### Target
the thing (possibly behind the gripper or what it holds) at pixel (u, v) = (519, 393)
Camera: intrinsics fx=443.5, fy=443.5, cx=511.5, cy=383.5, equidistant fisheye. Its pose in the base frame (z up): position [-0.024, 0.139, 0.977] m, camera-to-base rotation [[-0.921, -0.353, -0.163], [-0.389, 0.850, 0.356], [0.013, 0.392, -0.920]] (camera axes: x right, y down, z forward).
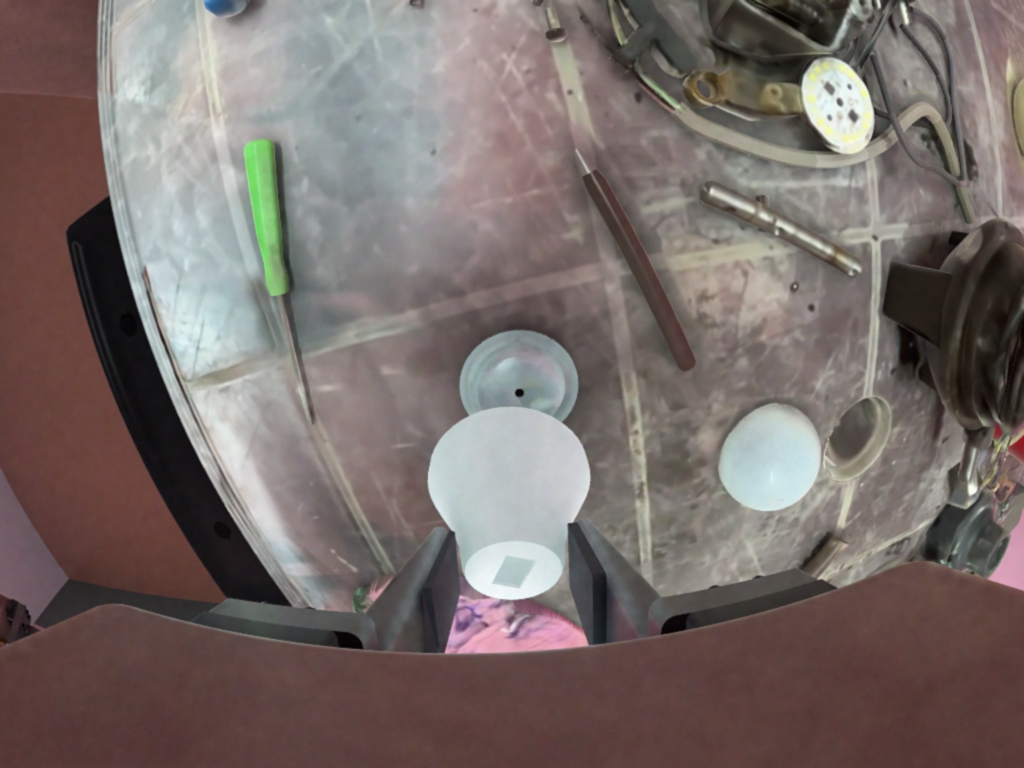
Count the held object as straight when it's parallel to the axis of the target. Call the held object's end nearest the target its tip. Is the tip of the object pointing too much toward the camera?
Yes
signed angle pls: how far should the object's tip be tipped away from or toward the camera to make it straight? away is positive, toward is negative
+4.6°
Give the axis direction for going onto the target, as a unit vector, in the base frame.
[0.00, 0.00, -1.00]
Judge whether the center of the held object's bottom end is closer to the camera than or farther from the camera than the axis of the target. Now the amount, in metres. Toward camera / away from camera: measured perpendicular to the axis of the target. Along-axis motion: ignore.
0.018 m farther
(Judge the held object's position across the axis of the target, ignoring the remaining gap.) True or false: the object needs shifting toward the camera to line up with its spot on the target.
True
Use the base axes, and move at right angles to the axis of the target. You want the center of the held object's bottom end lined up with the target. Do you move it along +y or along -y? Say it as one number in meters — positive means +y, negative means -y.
-0.019
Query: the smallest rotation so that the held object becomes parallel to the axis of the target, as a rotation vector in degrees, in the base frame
[4, 3, 0]
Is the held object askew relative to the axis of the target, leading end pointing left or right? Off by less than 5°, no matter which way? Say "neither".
neither
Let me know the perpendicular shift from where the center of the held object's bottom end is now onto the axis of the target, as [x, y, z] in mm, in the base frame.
[2.7, -18.6, 0.0]
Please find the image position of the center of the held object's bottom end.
(508, 472)
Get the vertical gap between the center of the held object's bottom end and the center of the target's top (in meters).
0.031
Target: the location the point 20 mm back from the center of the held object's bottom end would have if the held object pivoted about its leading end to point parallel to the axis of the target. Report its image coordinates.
(509, 506)
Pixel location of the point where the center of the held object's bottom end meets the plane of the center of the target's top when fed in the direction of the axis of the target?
(508, 431)
